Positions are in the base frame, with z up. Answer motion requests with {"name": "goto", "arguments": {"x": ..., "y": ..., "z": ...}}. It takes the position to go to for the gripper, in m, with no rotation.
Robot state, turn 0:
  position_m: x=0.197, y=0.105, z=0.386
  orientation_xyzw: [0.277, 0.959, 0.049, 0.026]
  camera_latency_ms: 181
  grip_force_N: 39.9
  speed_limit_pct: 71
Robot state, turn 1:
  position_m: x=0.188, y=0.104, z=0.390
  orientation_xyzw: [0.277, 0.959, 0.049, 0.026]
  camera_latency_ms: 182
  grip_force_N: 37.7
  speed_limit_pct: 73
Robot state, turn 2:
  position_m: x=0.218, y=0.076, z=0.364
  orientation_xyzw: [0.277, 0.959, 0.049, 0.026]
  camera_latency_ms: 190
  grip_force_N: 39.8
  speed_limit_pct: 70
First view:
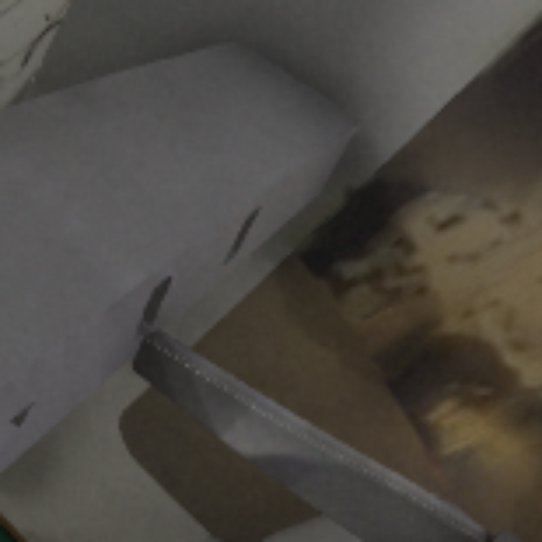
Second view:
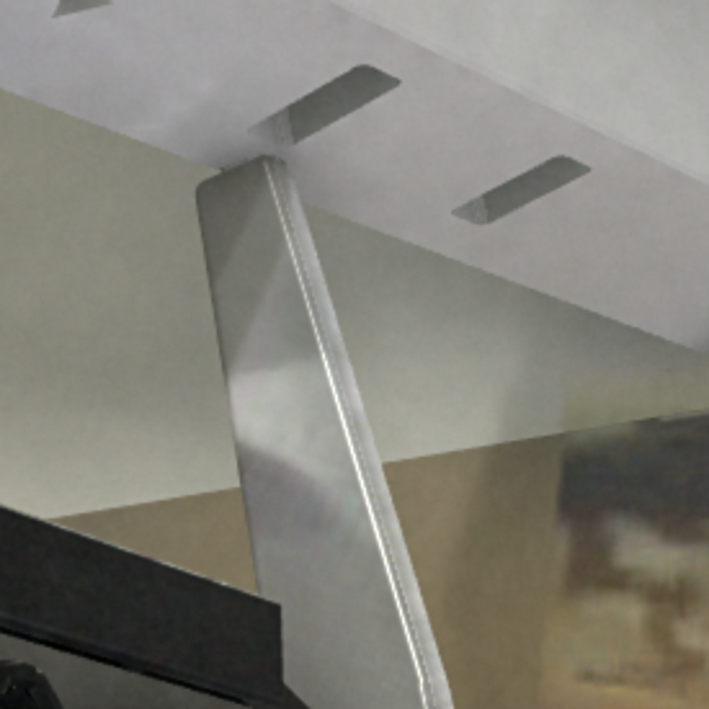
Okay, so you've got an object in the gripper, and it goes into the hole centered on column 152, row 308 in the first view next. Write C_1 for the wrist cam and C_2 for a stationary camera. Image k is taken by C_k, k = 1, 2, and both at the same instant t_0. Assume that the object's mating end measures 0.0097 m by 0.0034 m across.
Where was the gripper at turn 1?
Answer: x=0.188, y=0.104, z=0.390
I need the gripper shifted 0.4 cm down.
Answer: {"name": "goto", "arguments": {"x": 0.218, "y": 0.076, "z": 0.360}}
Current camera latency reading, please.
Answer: 190 ms
